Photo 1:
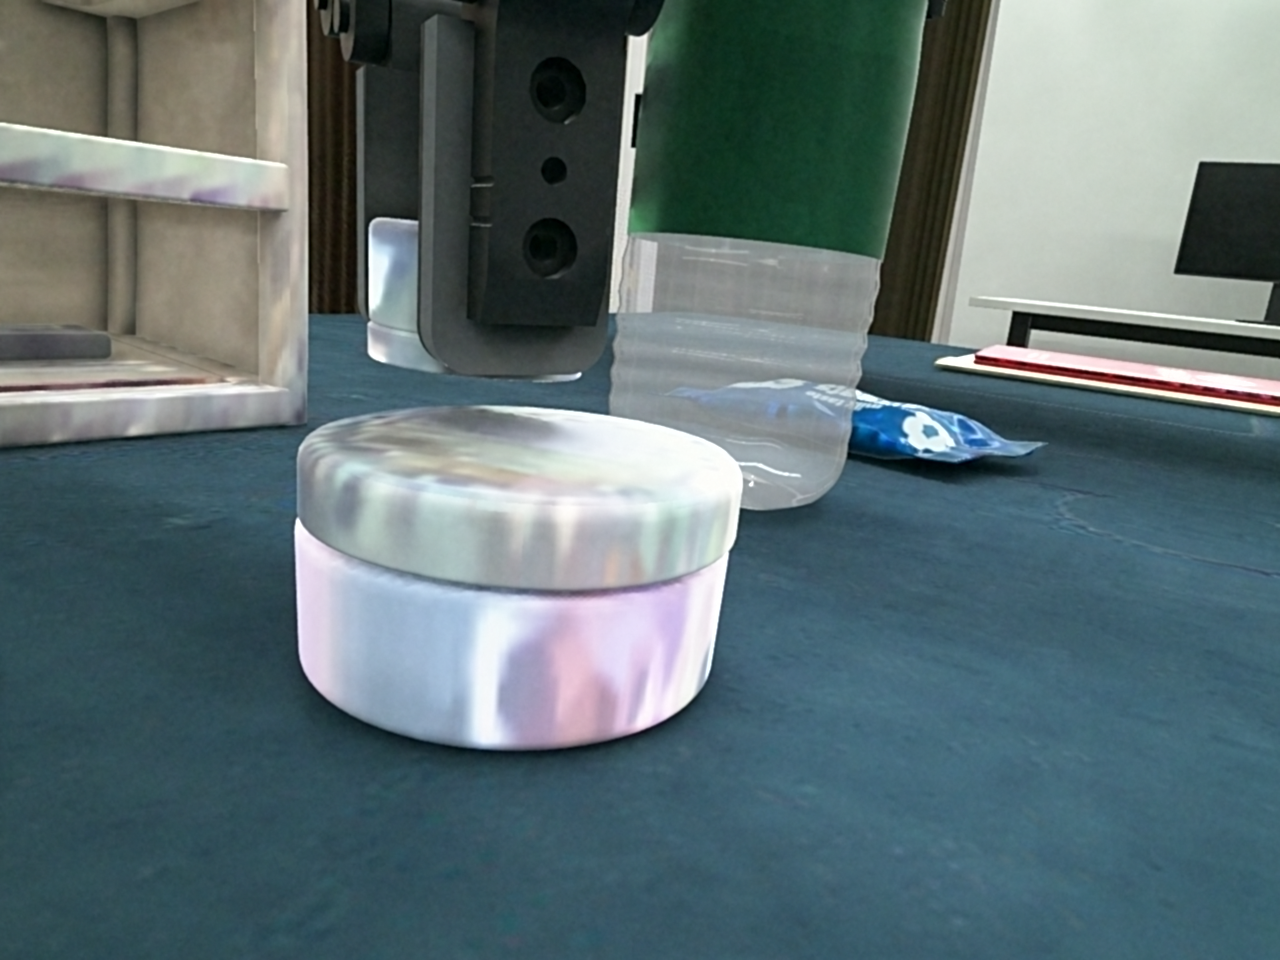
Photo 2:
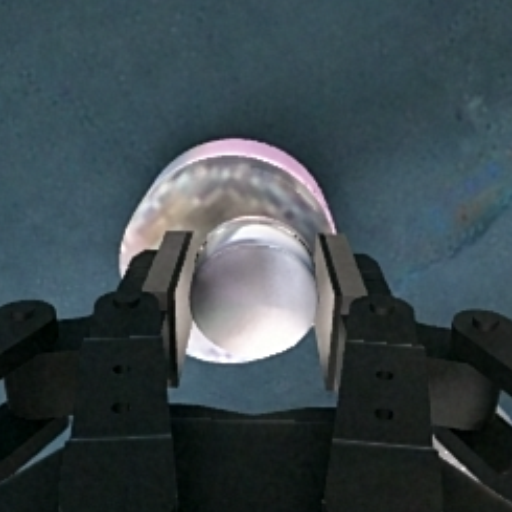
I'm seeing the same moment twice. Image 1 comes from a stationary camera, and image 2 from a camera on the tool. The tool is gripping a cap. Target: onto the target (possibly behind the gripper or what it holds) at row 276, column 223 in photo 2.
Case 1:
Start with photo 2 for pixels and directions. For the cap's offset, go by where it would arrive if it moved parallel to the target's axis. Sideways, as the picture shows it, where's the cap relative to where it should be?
Too far right
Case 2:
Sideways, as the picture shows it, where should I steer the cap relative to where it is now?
Further left
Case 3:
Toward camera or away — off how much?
6.7 mm toward the camera.
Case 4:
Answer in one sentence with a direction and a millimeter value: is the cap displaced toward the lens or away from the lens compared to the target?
It is displaced 6.7 mm toward the lens.
